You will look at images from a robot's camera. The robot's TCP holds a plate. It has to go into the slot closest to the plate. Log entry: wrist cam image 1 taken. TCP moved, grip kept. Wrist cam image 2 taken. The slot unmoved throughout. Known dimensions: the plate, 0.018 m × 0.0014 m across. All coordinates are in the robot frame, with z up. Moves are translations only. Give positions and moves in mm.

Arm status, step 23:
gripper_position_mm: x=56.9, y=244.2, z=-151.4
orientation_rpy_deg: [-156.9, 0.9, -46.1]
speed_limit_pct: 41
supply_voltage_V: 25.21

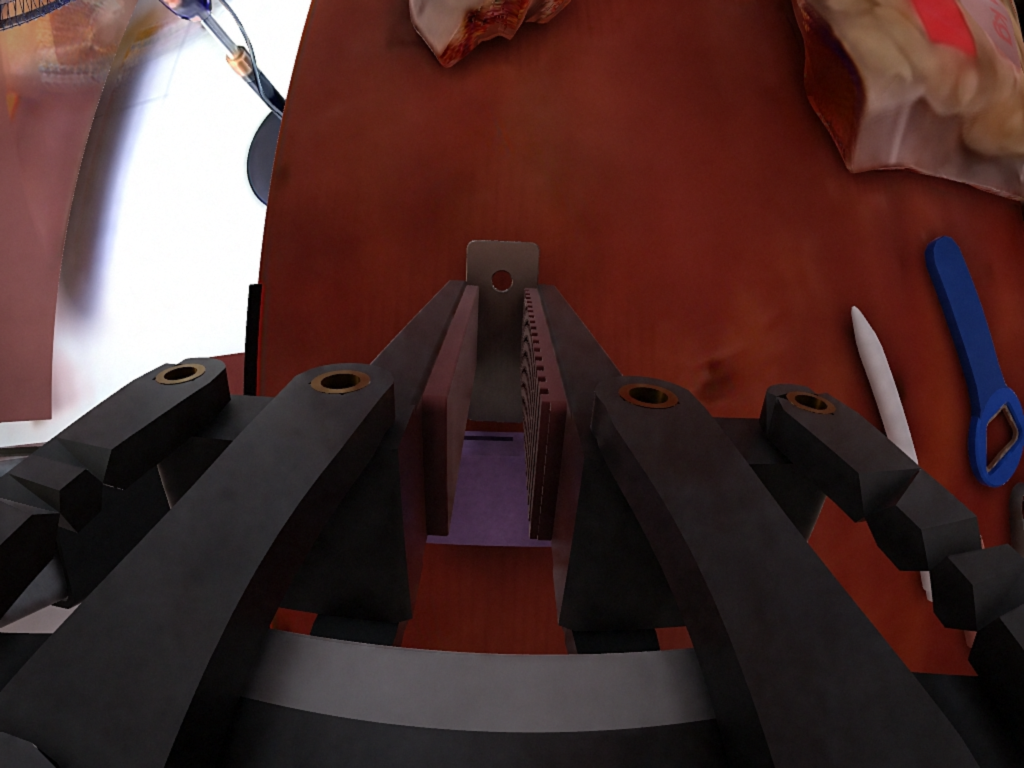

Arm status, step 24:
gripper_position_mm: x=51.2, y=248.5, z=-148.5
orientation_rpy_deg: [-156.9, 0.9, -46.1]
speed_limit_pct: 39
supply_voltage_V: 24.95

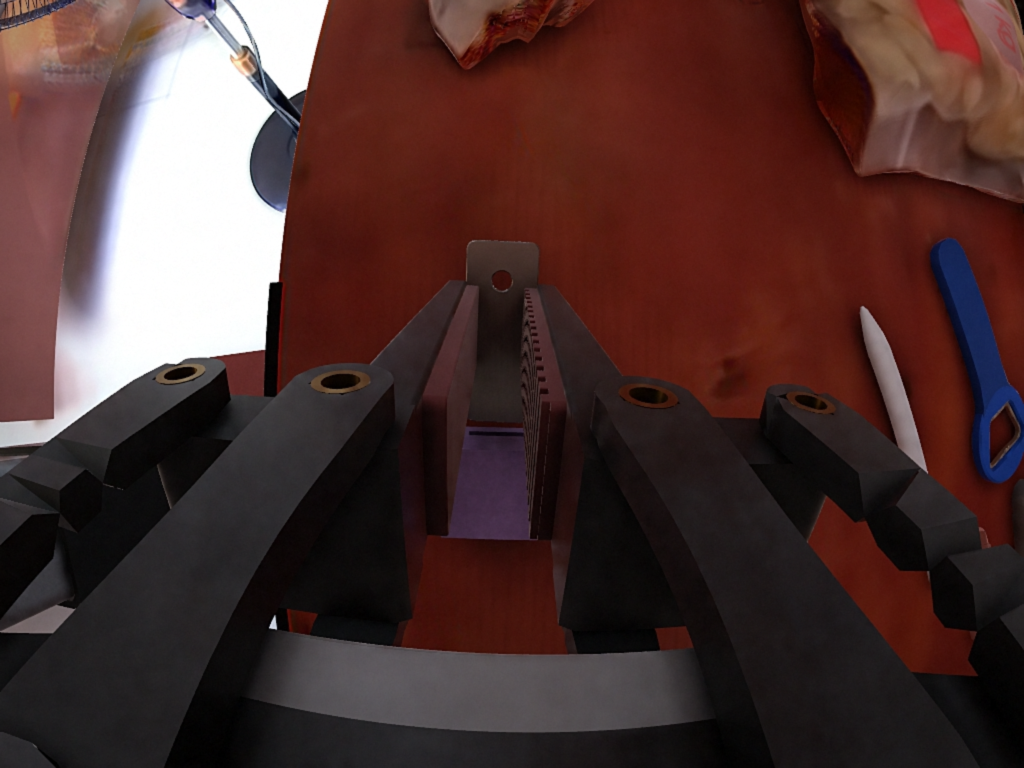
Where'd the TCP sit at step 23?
x=56.9, y=244.2, z=-151.4
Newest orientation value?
[-156.9, 0.9, -46.1]
